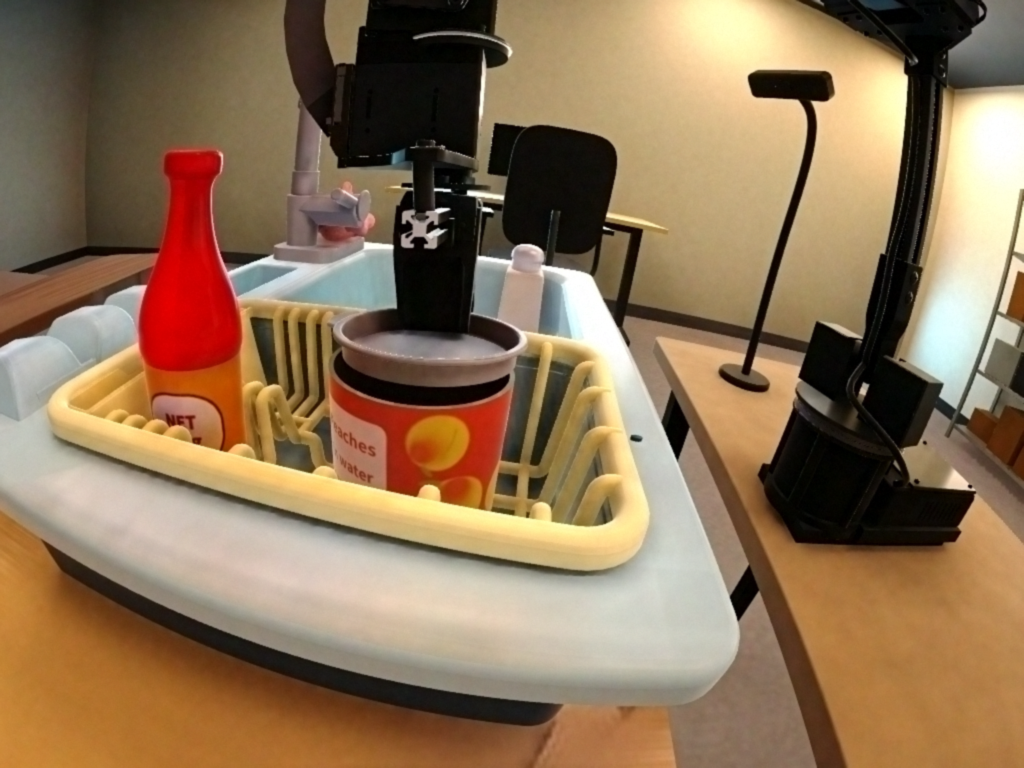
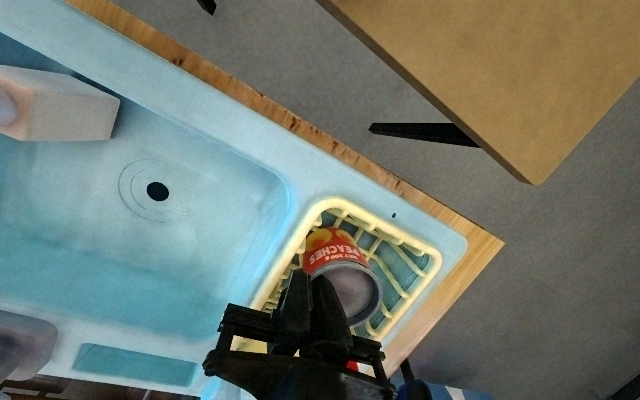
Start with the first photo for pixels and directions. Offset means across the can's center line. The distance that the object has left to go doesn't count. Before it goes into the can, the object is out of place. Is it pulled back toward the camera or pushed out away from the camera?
Pushed out
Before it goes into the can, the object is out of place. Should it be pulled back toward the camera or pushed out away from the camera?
Pulled back
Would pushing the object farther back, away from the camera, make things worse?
Yes
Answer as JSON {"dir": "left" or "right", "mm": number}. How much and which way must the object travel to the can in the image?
{"dir": "left", "mm": 2.2}
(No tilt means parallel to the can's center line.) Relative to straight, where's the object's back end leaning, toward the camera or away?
It's leaning away from the camera.
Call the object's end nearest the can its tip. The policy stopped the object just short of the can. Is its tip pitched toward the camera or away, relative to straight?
Its tip is pitched toward the camera.
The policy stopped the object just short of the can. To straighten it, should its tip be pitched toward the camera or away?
Its tip should be pitched away from the camera.
